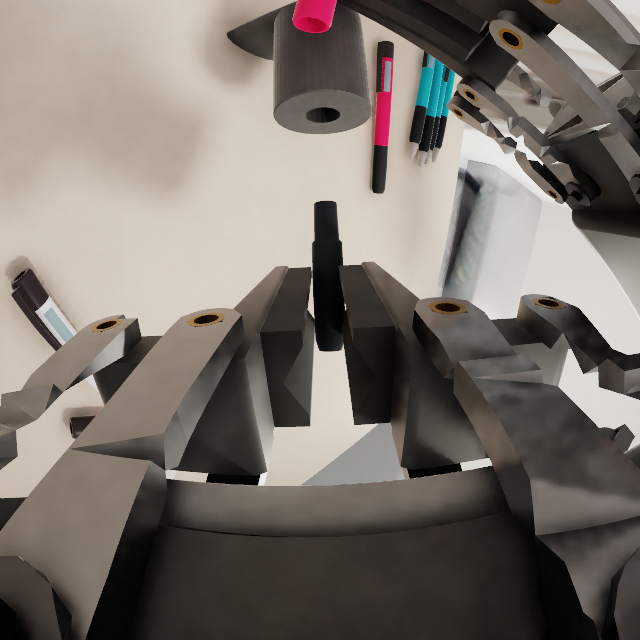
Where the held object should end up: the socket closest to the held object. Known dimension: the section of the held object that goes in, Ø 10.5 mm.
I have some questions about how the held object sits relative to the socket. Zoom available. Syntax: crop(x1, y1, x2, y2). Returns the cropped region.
crop(220, 60, 530, 370)
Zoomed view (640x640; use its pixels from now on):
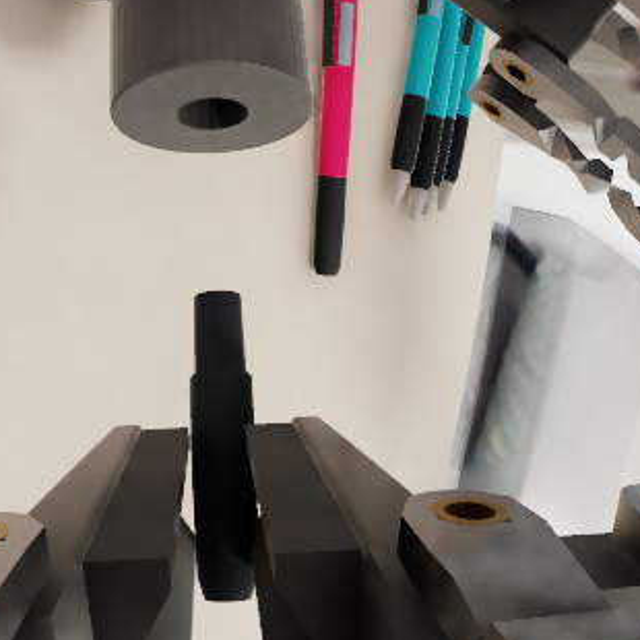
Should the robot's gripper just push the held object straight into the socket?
Not yet. Tilt the held object's back end 5° away from the camera, pivoting on its leading end. Then push it straight in.
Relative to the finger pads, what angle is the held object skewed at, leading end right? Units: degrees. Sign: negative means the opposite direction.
1
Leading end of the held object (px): (217, 297)
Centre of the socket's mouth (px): (212, 114)
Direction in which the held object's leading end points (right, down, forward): [-0.04, -1.00, -0.05]
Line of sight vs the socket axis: 62°
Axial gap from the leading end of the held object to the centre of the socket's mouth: 34.6 mm
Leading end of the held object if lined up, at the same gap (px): (221, 296)
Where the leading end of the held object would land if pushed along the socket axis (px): (208, 116)
